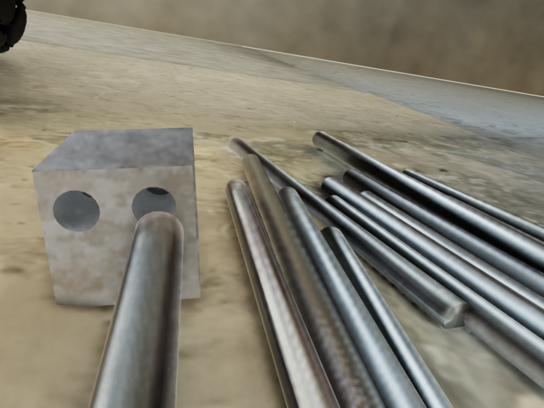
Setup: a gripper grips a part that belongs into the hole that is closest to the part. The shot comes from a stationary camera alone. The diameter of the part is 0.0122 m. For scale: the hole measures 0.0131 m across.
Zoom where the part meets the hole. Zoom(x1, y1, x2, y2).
zoom(60, 140, 280, 360)
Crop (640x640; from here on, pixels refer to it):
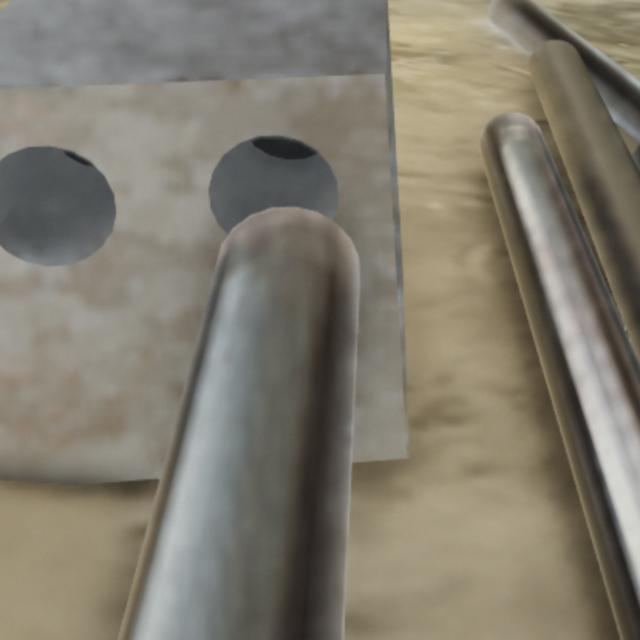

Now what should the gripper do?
Tilt the part's rear end 2° toward the viewer, pivoting on its leading end. Move the part 2.6 mm to the left and 2.7 mm away from the viewer. Then slide it straight in.

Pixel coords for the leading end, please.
(289, 265)

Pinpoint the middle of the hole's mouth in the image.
(274, 195)

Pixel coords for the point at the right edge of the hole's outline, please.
(338, 205)

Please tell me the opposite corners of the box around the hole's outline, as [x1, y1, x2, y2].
[208, 135, 338, 253]

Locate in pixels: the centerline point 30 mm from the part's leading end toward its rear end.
(260, 456)

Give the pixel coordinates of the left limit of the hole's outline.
(208, 184)

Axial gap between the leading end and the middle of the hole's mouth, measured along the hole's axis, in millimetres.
23.1 mm

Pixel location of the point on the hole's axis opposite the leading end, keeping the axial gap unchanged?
(255, 289)

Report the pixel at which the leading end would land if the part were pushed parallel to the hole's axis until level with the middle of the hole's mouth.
(303, 175)
